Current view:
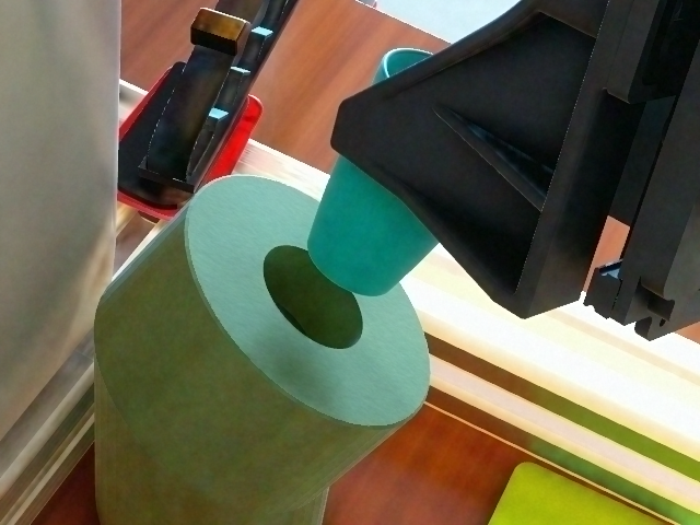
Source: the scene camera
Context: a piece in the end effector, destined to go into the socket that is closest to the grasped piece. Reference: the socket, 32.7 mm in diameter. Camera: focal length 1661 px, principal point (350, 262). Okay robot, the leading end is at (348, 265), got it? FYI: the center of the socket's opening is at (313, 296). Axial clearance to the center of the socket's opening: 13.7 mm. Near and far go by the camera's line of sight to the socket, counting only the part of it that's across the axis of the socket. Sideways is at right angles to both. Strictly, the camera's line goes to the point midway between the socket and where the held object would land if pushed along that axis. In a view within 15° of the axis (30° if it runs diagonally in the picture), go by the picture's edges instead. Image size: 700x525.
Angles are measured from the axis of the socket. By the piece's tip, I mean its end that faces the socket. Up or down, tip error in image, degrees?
Down 12°
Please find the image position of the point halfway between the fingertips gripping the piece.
(392, 112)
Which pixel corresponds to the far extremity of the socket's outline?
(338, 273)
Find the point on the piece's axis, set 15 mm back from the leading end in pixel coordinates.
(376, 221)
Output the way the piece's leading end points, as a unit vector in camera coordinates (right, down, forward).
[-0.47, 0.73, 0.49]
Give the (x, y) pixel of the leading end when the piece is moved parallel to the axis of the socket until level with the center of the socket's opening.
(315, 296)
